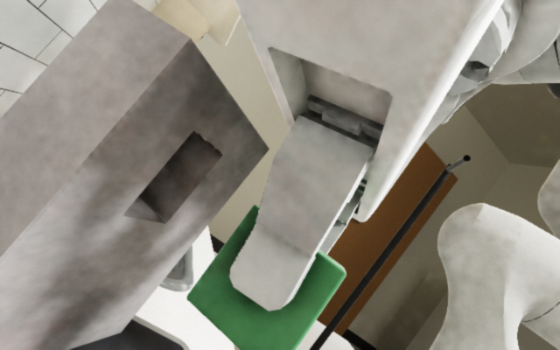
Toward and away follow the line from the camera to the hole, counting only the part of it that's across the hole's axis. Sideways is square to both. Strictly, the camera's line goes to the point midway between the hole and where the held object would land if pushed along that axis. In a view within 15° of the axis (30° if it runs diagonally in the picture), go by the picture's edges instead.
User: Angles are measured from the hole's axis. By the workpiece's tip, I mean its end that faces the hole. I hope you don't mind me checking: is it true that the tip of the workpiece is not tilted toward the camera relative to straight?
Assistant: No

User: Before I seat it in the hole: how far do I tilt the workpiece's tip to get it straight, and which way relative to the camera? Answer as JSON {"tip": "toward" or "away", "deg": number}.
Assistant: {"tip": "away", "deg": 2}

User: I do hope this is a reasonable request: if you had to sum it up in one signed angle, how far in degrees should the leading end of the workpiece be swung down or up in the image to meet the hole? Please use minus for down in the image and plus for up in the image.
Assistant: +3°

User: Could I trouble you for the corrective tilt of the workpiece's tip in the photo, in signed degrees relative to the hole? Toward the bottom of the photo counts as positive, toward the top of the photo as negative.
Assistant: -3°

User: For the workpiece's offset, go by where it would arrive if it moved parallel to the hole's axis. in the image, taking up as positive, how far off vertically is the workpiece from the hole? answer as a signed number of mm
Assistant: -5 mm

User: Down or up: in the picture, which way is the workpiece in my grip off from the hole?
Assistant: down

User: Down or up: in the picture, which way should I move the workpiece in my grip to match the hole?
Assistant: up

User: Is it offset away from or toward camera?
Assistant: Away

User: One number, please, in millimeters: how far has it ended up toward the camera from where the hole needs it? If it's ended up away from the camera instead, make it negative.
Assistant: -6 mm
